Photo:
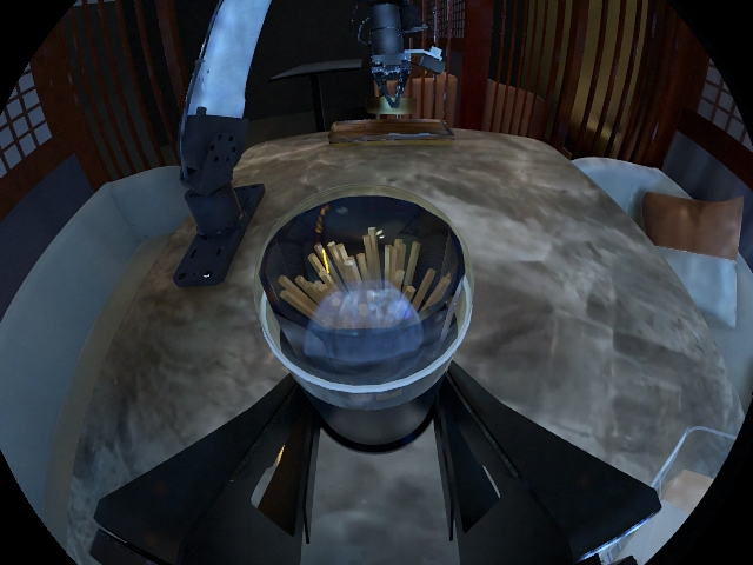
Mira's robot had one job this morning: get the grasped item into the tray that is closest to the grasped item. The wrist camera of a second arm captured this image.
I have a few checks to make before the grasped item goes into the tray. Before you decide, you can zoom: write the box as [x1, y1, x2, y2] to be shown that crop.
[310, 10, 550, 250]
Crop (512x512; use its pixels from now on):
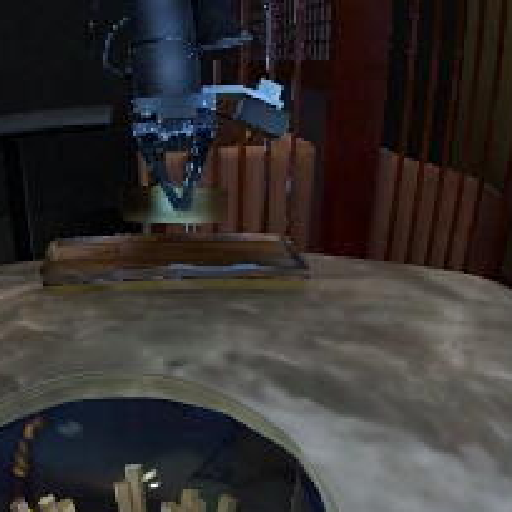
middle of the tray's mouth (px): [172, 248]
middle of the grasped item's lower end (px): [174, 219]
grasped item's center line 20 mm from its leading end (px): [174, 200]
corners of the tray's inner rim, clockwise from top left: [54, 240], [281, 235], [307, 267], [42, 272]
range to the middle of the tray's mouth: 61.4 cm
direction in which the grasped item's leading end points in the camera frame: [0.01, 0.78, 0.62]
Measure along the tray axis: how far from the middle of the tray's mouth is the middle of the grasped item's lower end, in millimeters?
Can't tell exactly at this size: roughly 0 to 47 mm. A closer look would settle it.
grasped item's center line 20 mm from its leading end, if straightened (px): [174, 200]
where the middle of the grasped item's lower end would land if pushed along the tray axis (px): [175, 247]
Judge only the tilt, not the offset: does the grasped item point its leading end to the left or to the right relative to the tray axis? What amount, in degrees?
1° left
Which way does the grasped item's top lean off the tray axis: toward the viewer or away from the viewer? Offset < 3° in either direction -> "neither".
away
